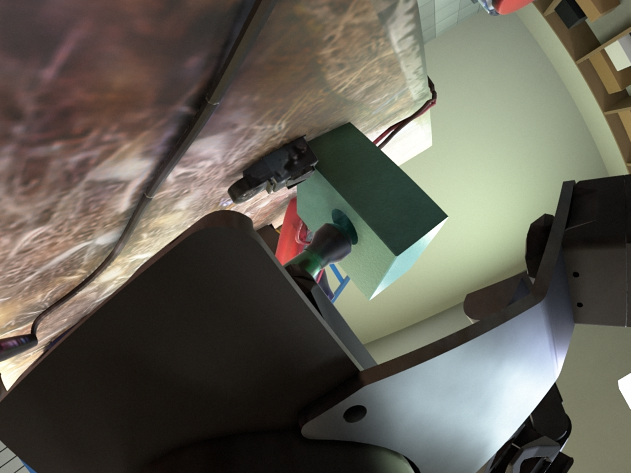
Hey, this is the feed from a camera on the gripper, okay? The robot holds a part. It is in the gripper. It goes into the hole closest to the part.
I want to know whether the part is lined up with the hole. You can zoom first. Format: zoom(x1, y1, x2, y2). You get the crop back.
zoom(270, 180, 370, 280)
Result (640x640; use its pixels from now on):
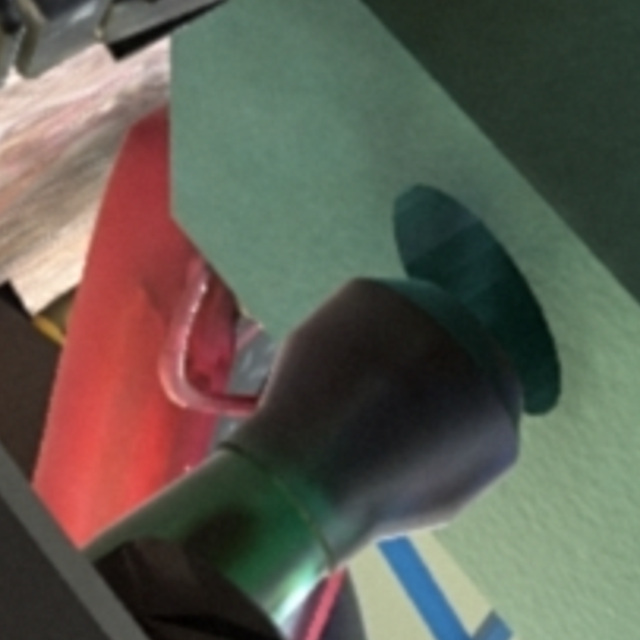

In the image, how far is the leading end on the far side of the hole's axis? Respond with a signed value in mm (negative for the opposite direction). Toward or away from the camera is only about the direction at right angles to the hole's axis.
-0.3

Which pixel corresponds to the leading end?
(460, 348)

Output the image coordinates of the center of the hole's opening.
(474, 301)

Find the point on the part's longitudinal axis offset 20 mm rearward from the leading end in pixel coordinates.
(270, 513)

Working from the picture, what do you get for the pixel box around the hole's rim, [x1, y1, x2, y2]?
[392, 183, 562, 416]

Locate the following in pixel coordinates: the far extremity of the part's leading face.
(429, 368)

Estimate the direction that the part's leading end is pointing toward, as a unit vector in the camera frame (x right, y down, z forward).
[0.73, -0.61, 0.31]

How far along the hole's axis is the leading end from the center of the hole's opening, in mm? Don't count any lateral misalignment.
3.3 mm

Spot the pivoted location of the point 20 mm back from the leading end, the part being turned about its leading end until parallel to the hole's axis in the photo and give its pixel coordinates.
(249, 485)

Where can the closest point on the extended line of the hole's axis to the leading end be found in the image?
(442, 322)

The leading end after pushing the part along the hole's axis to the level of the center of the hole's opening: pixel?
(493, 327)
